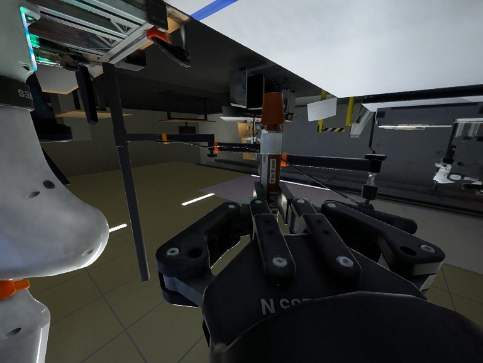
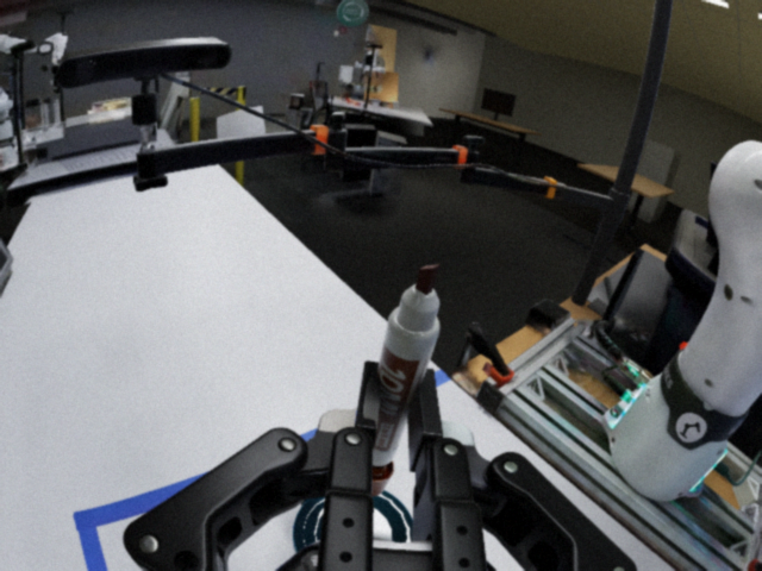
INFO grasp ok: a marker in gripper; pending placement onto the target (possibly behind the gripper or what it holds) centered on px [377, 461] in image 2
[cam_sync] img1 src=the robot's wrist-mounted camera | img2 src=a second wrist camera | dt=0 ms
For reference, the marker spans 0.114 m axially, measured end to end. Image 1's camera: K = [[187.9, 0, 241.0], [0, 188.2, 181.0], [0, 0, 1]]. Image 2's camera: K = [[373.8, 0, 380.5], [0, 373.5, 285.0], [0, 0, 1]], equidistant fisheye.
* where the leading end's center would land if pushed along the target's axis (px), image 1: (271, 130)
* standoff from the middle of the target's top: 2.3 mm
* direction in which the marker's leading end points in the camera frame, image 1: [0.01, -0.98, -0.18]
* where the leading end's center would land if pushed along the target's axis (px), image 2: (377, 453)
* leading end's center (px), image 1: (271, 133)
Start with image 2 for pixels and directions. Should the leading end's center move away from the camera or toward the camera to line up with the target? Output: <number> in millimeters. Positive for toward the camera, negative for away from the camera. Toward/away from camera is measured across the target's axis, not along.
4.7
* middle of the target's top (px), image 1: (271, 130)
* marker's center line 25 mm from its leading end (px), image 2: (385, 426)
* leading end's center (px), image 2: (377, 450)
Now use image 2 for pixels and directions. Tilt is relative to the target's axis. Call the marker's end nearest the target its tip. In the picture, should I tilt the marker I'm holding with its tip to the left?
No
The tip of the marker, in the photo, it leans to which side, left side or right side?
left
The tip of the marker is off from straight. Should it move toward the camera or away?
toward
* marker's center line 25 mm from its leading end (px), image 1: (270, 163)
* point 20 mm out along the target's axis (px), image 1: (271, 155)
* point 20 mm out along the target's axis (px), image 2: (382, 439)
